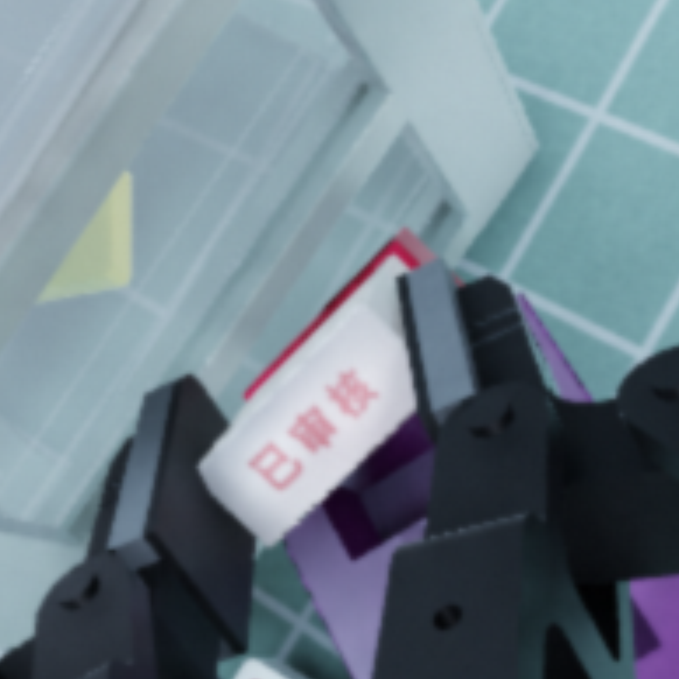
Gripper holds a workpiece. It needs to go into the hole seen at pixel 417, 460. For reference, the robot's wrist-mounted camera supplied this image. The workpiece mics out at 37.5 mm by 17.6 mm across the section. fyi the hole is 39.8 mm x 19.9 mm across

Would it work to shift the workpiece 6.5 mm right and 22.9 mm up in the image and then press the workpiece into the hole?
Not yet. That move goes the wrong way. Tilt the workpiece's back end 10 deg left and 28 deg up in the image, pivoting on its leading end. Turn it 11 deg clockwise, as seen from its back end. Move the workpiece 6.5 mm right and 22.9 mm down in the image. Then push it straight in.
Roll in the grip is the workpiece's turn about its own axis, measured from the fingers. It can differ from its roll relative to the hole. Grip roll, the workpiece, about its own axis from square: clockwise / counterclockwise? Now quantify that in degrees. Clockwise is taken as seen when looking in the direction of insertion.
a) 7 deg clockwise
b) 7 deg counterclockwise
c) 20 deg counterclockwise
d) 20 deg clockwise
c
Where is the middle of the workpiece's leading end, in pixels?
[367, 331]
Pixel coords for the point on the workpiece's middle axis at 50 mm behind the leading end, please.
[328, 402]
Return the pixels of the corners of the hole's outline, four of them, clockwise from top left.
[304, 471], [482, 357], [538, 447], [351, 562]
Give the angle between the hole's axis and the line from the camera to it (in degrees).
19 deg
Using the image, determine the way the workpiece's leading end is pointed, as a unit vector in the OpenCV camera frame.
[0.15, -0.23, 0.96]
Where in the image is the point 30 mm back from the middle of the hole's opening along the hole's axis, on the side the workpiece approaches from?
[365, 427]
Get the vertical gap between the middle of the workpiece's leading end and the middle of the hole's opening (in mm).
8.4 mm
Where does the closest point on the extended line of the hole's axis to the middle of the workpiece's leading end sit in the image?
[404, 451]
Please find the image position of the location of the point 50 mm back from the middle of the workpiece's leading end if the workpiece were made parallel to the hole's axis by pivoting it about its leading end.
[257, 236]
